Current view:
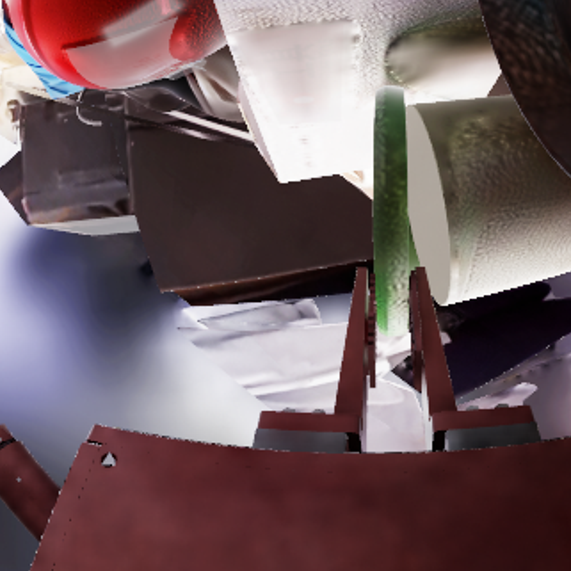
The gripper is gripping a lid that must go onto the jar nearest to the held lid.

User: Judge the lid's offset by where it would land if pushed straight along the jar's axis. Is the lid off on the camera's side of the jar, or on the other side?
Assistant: the camera's side
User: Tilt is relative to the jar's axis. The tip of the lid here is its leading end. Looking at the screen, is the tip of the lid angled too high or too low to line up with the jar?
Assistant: Too low
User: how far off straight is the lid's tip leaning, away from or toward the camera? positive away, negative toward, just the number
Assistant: -7°
